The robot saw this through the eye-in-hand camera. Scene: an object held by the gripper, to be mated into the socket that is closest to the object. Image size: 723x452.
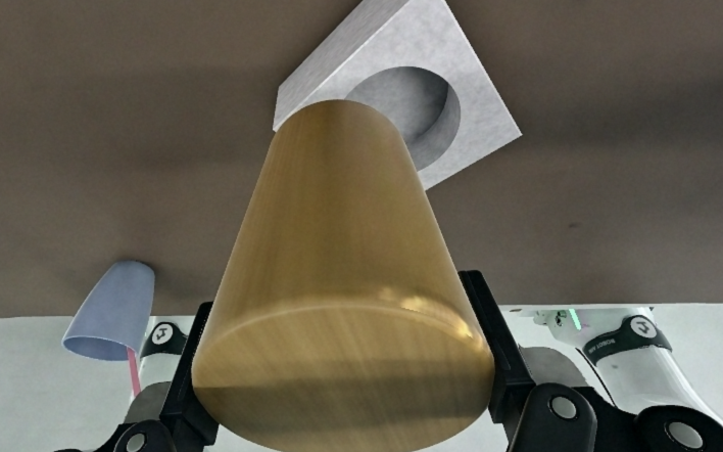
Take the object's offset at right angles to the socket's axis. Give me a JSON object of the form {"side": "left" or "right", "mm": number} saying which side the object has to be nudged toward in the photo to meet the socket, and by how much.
{"side": "right", "mm": 39}
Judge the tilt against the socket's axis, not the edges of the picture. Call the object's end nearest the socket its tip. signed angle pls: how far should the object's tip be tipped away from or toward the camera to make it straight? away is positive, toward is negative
-14°
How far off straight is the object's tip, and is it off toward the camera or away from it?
14°, away from the camera
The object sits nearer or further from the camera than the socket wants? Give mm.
Nearer, 18 mm.
